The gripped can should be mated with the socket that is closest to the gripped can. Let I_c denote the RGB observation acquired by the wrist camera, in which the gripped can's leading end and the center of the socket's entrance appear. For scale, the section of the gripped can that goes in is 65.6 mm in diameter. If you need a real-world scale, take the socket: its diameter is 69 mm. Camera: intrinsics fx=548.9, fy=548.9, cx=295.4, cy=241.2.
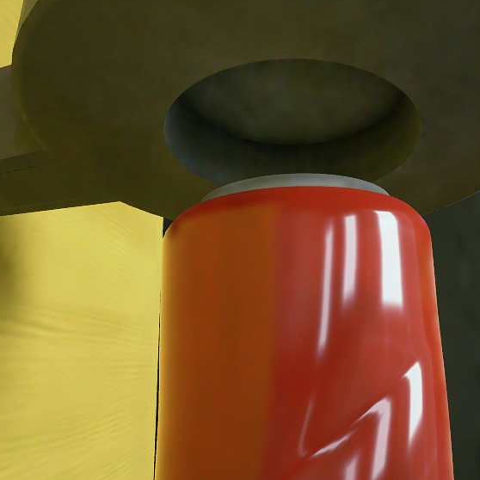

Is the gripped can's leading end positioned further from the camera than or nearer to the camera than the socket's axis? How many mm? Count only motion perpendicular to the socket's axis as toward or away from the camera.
nearer, 3.4 mm
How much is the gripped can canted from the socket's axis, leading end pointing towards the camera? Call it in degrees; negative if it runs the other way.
6
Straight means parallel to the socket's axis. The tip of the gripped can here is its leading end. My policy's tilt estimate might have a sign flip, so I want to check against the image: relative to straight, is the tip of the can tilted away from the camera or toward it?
The tip is tilted toward the camera.
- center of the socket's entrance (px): (292, 142)
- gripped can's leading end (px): (295, 206)
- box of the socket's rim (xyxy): [163, 58, 421, 197]
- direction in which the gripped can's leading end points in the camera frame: [-0.02, -0.97, 0.25]
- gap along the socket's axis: 20.7 mm
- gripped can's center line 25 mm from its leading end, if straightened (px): (297, 301)
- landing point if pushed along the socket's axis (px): (294, 136)
